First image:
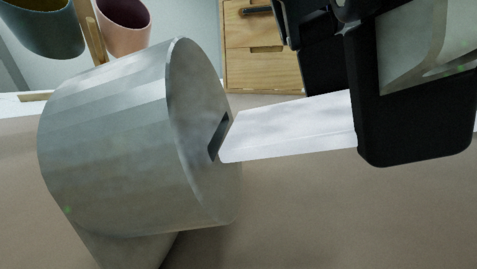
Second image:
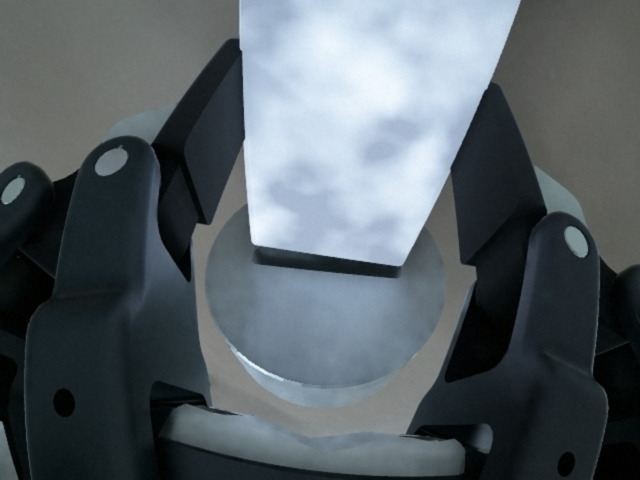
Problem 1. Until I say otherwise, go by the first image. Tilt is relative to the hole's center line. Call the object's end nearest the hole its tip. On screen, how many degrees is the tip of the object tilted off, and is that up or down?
3°, up

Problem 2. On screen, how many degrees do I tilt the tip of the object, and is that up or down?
3°, down

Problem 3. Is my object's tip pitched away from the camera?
Yes.

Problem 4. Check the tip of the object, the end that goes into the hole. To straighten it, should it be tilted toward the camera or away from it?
Toward the camera

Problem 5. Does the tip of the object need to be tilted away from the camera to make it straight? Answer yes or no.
no

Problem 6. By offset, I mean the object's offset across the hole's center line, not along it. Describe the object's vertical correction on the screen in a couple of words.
Move it up
